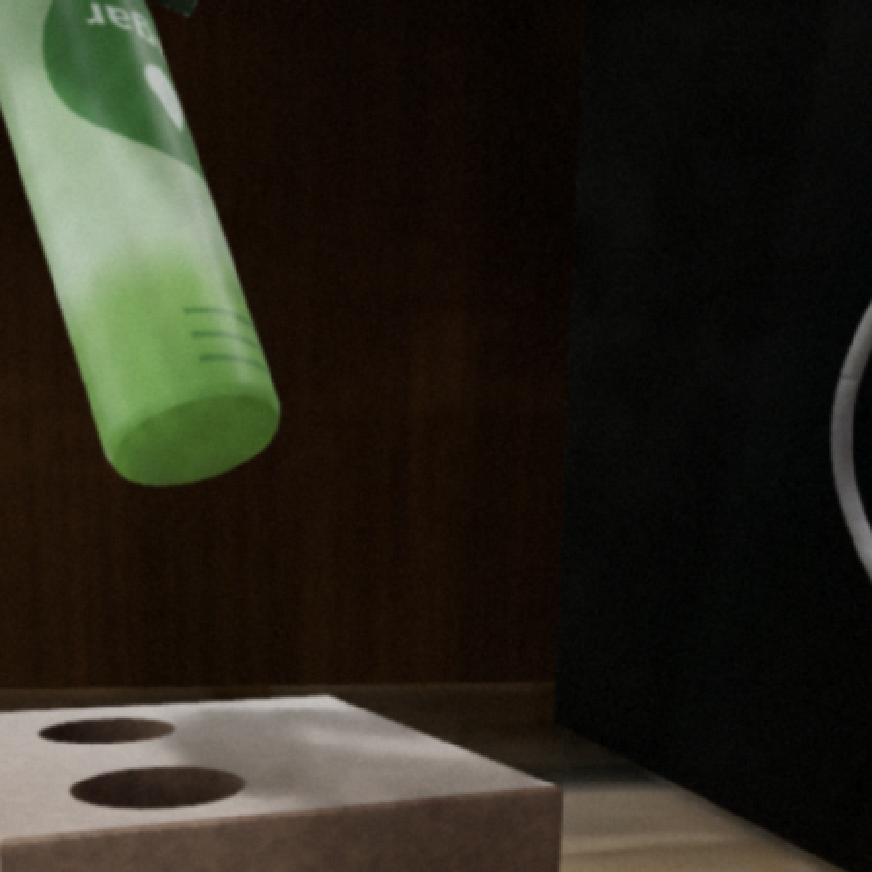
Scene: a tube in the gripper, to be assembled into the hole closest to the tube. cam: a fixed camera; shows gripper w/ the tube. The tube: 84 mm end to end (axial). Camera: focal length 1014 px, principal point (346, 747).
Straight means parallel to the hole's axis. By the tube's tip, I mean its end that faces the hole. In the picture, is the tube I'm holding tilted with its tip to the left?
No
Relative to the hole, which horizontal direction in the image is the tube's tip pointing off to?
Right
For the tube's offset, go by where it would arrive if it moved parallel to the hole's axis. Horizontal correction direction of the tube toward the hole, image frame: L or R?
L
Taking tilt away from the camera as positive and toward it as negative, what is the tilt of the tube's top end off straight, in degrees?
+21°
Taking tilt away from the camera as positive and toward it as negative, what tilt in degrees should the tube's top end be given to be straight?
-21°
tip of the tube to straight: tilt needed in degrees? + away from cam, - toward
+21°
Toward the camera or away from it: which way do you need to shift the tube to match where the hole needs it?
Away
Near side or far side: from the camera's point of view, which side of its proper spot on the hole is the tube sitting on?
Near side
